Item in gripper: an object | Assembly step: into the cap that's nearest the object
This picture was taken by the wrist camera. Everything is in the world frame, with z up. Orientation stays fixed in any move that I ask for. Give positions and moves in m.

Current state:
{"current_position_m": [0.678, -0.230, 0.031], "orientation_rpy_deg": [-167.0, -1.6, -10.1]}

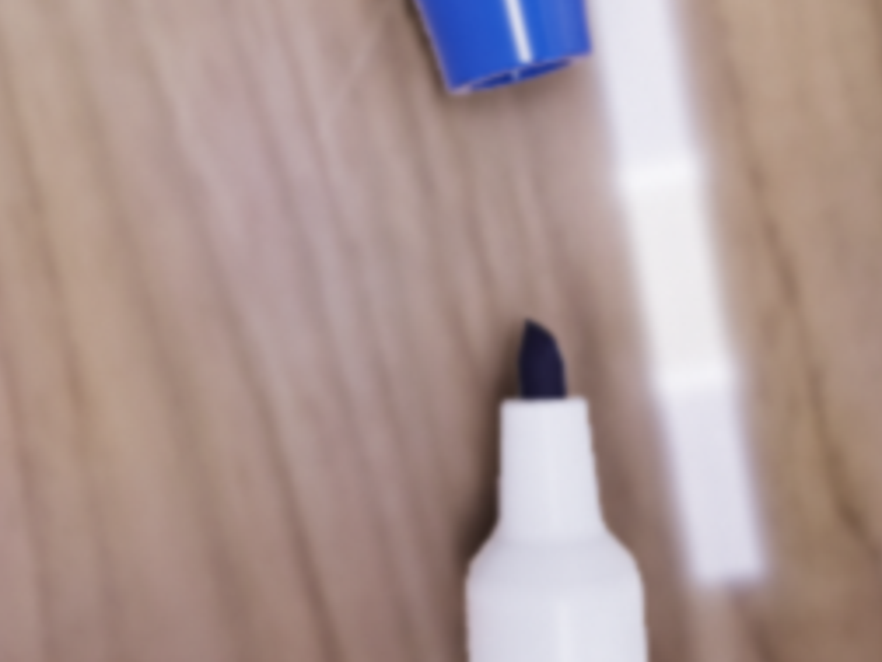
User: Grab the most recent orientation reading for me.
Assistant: [-167.0, -1.6, -10.1]
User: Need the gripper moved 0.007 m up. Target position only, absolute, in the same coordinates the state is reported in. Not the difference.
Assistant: [0.678, -0.230, 0.038]
